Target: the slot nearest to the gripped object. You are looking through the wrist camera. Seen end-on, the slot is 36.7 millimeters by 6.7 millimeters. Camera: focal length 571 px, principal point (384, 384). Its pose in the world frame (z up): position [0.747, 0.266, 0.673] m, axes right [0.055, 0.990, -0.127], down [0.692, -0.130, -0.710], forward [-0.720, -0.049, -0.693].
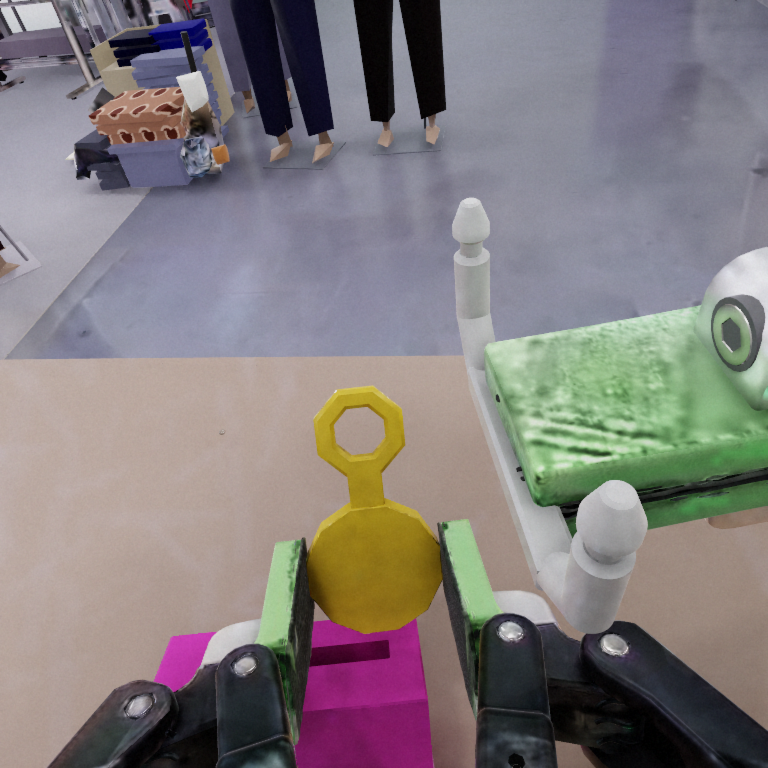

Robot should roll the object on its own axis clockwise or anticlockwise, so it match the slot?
clockwise
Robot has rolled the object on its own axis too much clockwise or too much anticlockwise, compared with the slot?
anticlockwise
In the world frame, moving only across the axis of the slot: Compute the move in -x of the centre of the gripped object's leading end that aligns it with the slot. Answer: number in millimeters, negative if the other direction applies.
-0.8
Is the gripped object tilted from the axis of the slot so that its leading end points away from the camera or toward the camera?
toward
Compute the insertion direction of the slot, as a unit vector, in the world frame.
[0.40, -0.06, -0.91]
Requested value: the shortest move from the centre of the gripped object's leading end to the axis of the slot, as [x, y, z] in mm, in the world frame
[0.8, -16.7, 1.4]
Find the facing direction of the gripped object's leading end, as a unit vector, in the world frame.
[0.56, -0.04, -0.83]
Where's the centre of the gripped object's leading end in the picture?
(381, 626)
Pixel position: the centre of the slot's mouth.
(324, 655)
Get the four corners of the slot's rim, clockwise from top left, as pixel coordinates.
(261, 653), (388, 639), (390, 658), (257, 672)
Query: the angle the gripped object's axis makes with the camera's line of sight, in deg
57.4°
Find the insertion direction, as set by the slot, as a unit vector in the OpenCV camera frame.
[0.08, 0.94, 0.34]
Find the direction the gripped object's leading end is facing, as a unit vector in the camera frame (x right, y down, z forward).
[0.10, 0.98, 0.17]
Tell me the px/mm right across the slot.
3.6
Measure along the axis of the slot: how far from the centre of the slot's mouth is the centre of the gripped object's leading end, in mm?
7.9 mm
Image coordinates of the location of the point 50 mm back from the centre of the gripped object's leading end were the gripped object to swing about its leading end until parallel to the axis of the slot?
(364, 466)
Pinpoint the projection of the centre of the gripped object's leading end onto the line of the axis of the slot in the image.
(321, 633)
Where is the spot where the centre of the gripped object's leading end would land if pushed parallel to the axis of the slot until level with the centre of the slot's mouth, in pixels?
(383, 648)
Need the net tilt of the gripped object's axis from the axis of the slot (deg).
10.4°
